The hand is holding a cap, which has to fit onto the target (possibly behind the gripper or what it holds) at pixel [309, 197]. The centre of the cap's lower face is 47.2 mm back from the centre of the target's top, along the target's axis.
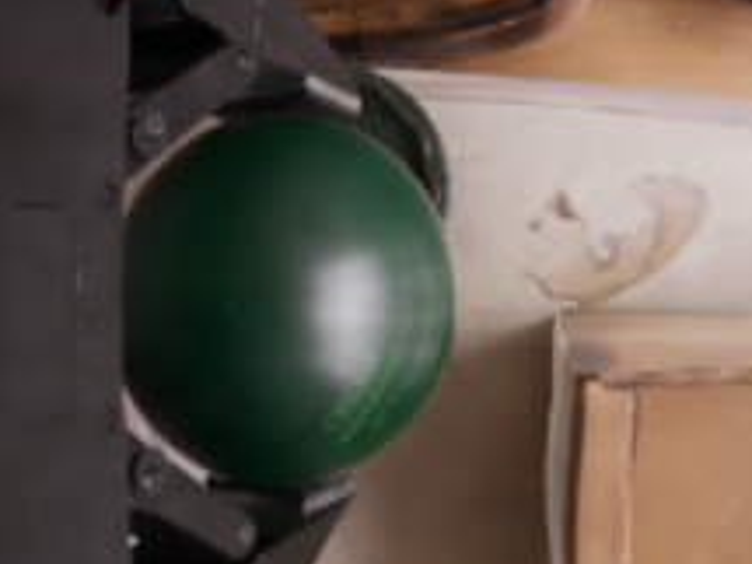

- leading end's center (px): (276, 300)
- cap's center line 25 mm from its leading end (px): (236, 305)
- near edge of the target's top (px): (437, 196)
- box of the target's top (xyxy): [193, 69, 436, 328]
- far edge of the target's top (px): (192, 200)
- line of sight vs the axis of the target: 17 degrees
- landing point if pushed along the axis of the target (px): (333, 287)
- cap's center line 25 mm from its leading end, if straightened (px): (232, 312)
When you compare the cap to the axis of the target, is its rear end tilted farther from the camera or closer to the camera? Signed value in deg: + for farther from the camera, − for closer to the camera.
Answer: -2
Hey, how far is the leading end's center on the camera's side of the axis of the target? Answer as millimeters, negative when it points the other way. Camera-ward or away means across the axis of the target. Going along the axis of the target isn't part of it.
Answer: 7
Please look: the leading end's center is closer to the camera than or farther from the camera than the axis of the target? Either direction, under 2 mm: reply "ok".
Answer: closer
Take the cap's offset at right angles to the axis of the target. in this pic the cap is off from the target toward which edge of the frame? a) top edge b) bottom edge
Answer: b
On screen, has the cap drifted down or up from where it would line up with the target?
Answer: Down
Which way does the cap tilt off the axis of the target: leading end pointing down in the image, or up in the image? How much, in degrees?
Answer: down, 3 degrees
